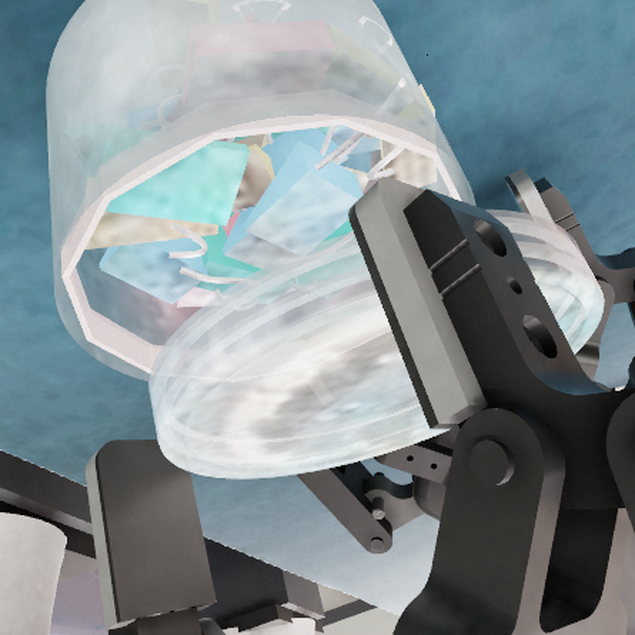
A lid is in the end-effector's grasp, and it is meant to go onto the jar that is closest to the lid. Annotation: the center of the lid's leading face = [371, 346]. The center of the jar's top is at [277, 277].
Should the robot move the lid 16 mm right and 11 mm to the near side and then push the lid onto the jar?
No. That move goes the wrong way. Swing the lid's tail end 6° to the near side, pivoting on its leading end. Shift the lid 16 mm left and 11 mm to the near side. Then slide it straight on.
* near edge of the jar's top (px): [221, 133]
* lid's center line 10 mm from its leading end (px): [384, 385]
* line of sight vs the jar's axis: 54°
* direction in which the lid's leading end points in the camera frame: [-0.29, -0.84, 0.46]
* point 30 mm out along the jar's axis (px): [307, 389]
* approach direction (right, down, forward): [-0.26, -0.79, 0.55]
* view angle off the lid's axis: 68°
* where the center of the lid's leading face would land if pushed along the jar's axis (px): [349, 284]
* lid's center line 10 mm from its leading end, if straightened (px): [383, 383]
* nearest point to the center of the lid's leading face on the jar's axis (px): [295, 343]
